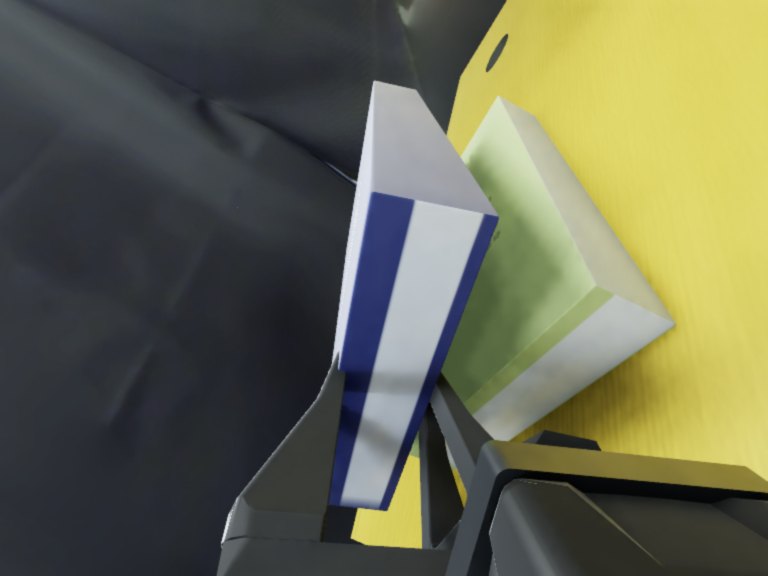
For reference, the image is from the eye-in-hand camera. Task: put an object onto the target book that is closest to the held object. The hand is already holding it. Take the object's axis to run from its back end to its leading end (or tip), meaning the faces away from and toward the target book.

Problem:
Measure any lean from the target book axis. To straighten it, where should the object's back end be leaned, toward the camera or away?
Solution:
It should be leaned toward the camera.
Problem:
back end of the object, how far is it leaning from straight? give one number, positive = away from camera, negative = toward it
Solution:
+3°
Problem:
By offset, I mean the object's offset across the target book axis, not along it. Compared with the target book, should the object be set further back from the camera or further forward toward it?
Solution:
Further back
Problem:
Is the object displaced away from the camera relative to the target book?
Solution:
No
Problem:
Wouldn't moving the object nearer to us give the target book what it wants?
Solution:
No
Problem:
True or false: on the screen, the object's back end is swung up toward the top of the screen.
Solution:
False
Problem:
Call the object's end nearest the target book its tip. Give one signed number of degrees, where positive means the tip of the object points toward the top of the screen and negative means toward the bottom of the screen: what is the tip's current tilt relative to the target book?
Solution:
14
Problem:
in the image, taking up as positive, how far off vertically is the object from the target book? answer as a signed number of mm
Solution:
-19 mm
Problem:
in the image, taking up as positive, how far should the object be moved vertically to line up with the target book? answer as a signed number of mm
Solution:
+19 mm
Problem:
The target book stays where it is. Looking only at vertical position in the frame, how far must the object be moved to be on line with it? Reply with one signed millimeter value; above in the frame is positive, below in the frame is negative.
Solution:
+19 mm
